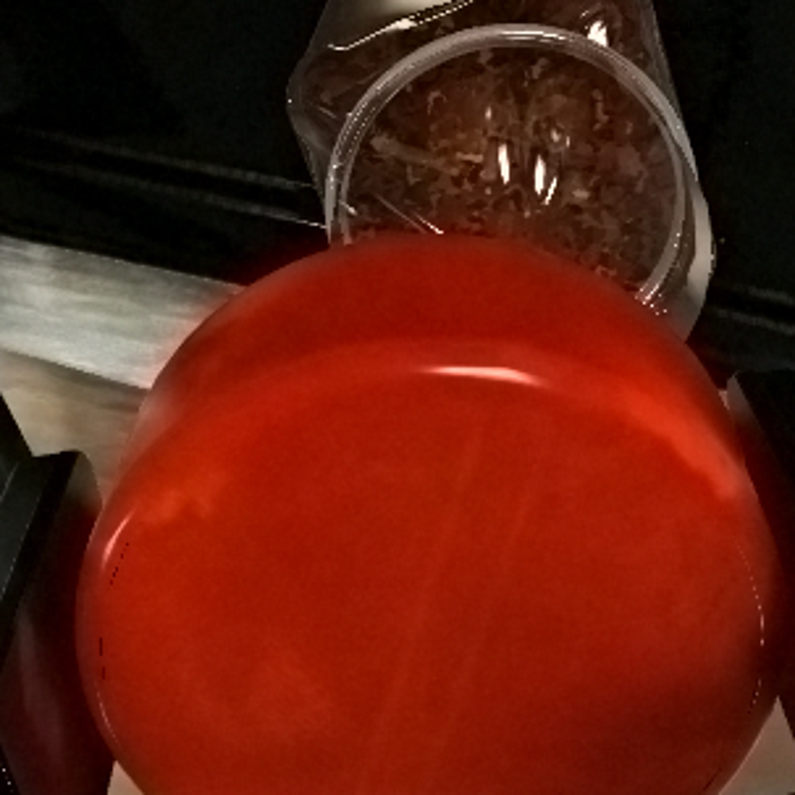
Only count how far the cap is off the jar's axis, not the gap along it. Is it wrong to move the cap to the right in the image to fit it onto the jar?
No
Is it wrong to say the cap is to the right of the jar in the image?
Yes
